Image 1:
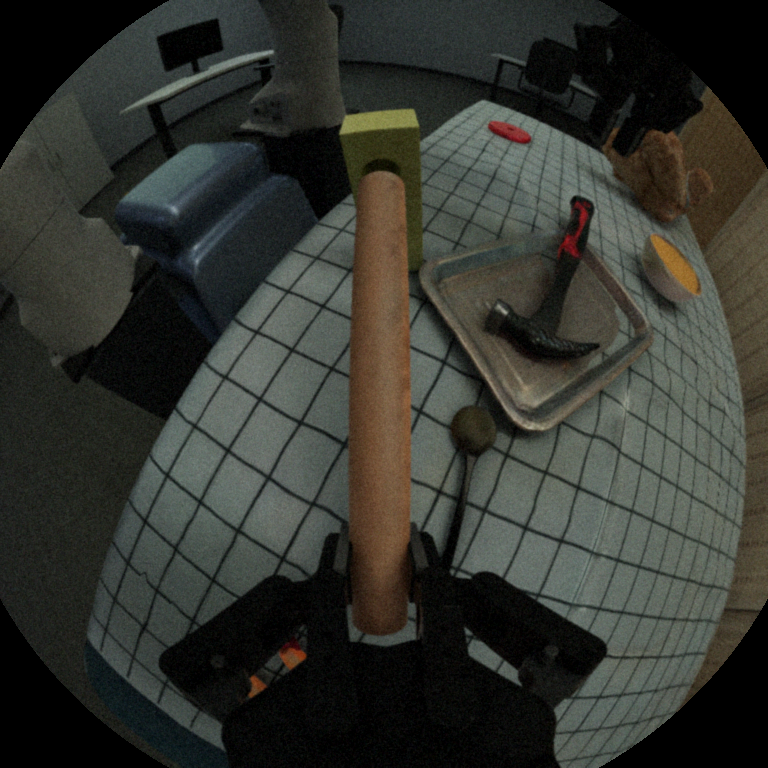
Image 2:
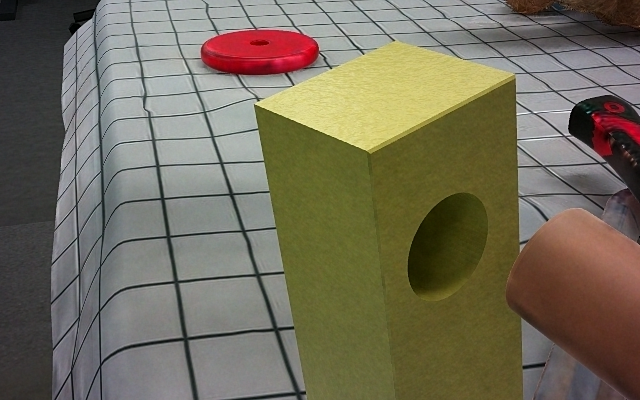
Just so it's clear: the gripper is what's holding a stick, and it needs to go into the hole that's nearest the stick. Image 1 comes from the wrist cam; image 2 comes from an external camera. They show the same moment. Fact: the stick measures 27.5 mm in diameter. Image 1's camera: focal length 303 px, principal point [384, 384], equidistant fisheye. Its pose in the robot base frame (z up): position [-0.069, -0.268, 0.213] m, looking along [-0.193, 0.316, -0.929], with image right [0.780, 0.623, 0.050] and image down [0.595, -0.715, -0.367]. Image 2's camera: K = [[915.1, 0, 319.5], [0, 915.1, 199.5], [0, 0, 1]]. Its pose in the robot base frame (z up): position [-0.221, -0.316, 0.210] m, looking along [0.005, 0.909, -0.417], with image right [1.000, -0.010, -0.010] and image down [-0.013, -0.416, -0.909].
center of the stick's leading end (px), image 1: [381, 186]
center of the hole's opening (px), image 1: [381, 176]
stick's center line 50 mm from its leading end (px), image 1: [380, 251]
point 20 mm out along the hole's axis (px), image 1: [381, 190]
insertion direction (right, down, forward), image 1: [0.00, -0.93, 0.37]
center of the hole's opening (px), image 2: [449, 247]
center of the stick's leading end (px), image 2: [545, 258]
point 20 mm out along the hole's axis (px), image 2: [511, 277]
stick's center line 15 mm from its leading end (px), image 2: [599, 296]
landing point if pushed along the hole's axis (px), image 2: [449, 215]
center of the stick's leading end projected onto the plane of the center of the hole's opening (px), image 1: [381, 165]
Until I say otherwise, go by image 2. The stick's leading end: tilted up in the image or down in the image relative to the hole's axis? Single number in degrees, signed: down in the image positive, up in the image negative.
-10.5
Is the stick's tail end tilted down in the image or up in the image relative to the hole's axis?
down
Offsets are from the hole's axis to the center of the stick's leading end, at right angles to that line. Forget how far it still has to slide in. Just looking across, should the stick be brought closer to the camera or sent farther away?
farther away
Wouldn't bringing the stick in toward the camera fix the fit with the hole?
No
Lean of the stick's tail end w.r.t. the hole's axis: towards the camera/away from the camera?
away
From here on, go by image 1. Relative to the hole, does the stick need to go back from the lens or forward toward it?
Back from the lens, 9 mm.
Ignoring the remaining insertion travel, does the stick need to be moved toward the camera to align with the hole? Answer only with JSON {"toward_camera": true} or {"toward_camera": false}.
{"toward_camera": false}
